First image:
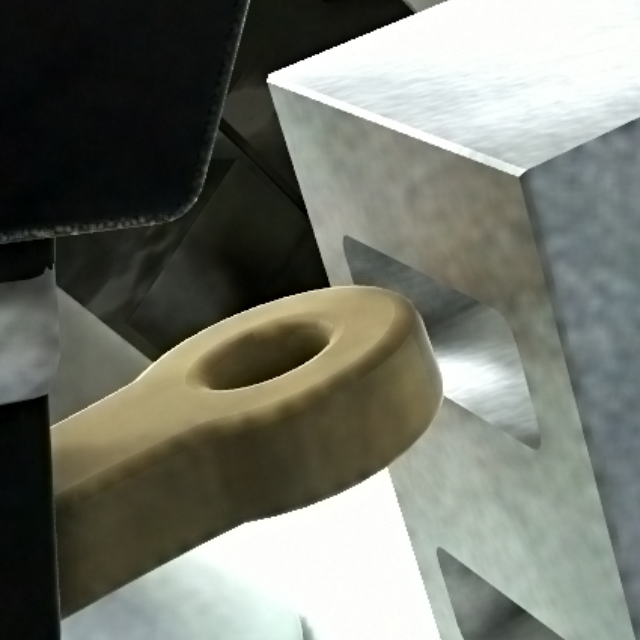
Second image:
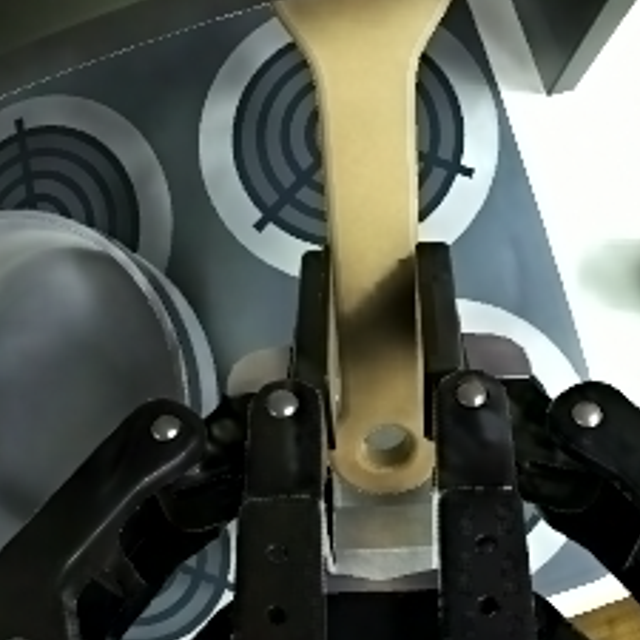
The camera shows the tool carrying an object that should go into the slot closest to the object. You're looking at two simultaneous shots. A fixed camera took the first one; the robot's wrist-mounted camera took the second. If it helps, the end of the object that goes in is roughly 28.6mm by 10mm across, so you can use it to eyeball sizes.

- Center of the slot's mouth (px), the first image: (435, 336)
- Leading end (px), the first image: (413, 329)
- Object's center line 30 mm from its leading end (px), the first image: (129, 480)
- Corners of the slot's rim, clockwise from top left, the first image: (337, 230), (509, 316), (546, 457), (375, 353)
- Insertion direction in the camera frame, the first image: [0.81, -0.41, 0.42]
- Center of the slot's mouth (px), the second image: (394, 486)
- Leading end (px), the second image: (387, 485)
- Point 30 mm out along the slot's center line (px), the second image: (390, 386)
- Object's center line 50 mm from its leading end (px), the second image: (376, 300)
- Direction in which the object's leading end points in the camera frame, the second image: [0.04, 0.92, 0.38]
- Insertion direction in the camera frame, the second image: [0.03, 0.92, 0.40]
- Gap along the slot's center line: 2.7 mm
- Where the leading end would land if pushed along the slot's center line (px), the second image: (388, 493)
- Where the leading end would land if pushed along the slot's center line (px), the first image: (437, 317)

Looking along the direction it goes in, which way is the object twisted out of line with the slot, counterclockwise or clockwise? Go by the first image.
It's twisted 5° counterclockwise out of line.

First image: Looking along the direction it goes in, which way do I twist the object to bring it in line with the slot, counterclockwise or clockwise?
Twist it 5° clockwise.

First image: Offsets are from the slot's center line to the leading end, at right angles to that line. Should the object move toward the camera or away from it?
away

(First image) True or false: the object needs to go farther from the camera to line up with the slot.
True

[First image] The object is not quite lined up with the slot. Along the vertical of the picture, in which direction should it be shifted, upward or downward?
Downward

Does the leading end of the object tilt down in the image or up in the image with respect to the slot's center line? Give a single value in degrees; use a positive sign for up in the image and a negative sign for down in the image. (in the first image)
1

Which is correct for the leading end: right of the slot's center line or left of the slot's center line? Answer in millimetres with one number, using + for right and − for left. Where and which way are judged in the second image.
-1.7
